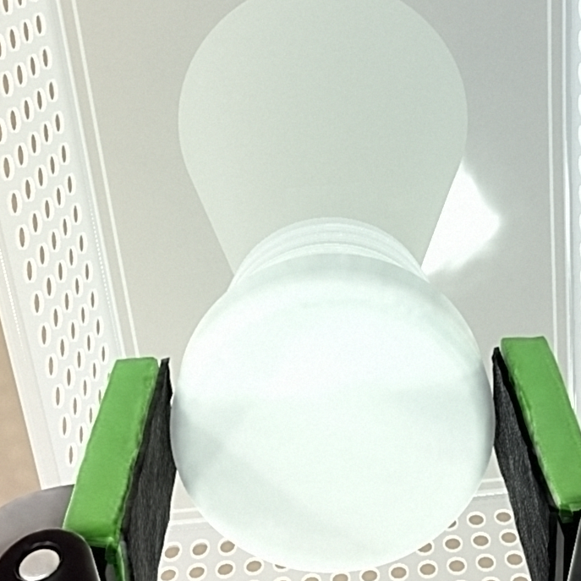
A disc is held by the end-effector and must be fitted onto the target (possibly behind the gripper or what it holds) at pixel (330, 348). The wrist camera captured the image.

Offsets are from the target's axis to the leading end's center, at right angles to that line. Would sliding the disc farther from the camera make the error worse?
No

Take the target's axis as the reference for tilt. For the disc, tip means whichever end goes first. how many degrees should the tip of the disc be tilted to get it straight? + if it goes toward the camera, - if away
+3.9°
